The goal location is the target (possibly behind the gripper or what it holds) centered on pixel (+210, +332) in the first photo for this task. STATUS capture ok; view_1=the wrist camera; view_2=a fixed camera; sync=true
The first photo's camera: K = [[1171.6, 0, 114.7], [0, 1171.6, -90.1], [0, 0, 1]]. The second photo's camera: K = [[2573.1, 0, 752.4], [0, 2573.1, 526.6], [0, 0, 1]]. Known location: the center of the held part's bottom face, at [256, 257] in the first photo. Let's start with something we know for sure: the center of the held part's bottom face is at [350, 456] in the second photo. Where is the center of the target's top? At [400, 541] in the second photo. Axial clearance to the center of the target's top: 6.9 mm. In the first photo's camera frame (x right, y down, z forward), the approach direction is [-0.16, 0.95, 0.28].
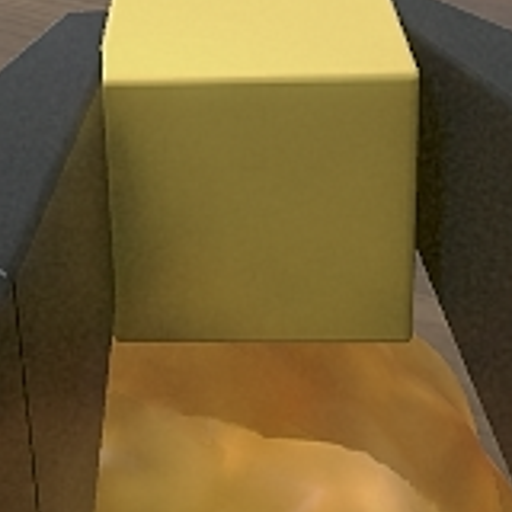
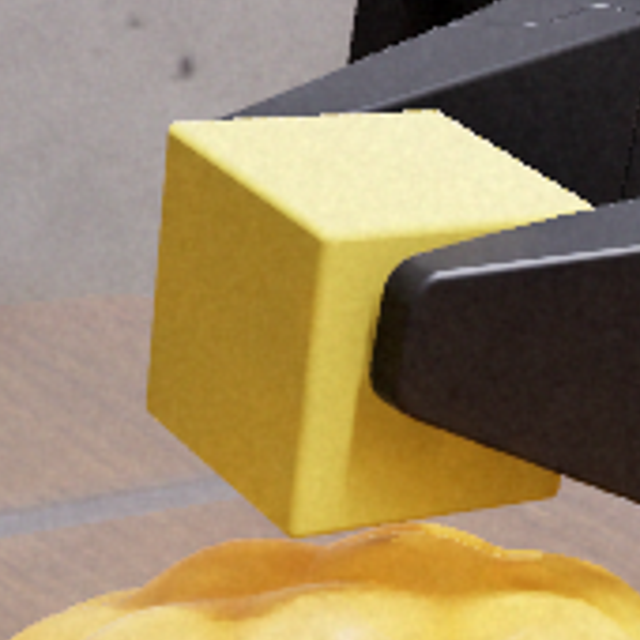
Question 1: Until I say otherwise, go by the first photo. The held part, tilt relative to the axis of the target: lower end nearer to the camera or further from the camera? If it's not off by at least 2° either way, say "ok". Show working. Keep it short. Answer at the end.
If it were straight, the held part would be seen about 59° from end-on
It's seen about 55° from end-on
Its upper end leans 59 - 55 = 4° nearer to the camera, so its lower end points further from the camera
=> further
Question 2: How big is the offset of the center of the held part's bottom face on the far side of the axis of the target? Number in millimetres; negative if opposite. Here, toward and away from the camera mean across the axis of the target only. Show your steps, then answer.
The first photo: lower end at [256, 257], target at [210, 332]
The second photo: lower end at [350, 456], target at [400, 541]
Let g be the gap along the axis, d the offset away from the first photo's camera, and s the offset to the right in the first photo
s ≈ 2.6 mm
In the first photo it looks 7.4 mm out along the axis: 0.82 g + 0.57 d - 0.01 s = 7.4
In the second photo it looks -3.7 mm across the axis (right is positive): -0.92 d - 0.38 s = -3.7
Solving: g = 7.0 mm, d = 2.9 mm
=> 2.9
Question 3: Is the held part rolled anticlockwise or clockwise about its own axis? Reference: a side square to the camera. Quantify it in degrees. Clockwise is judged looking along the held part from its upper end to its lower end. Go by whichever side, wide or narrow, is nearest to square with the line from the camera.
anticlockwise, 1°
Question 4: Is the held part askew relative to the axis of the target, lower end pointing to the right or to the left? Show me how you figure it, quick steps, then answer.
Lower end at [256, 257]
20 mm back along its center line: [251, 59]
If it were straight, that would be at [299, 58]
The difference has a component of 46.9 px to the left
At about 11.66 px/mm, that's 46.9 / 11.66 = 4.0 mm
Its upper end leans asin(4.0 / 20) = 12° that way, so its lower end points to the right
=> right
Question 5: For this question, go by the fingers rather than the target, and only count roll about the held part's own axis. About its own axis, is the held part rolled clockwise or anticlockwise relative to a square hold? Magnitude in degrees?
clockwise, 5°
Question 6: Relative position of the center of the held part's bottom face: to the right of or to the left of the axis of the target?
right
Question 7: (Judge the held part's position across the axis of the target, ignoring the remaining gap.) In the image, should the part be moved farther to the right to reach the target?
No
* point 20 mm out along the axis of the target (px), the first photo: [251, 137]
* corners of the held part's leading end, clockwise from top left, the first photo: [131, 186], [374, 184], [414, 347], [112, 346]
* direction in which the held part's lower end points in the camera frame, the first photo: [0.06, 0.95, 0.31]
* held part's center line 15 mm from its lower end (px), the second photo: [371, 282]
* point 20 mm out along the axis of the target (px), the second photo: [391, 299]
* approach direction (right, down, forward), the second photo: [0.00, 0.96, 0.30]
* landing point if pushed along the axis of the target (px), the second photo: [354, 538]
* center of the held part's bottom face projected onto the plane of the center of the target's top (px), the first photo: [242, 321]
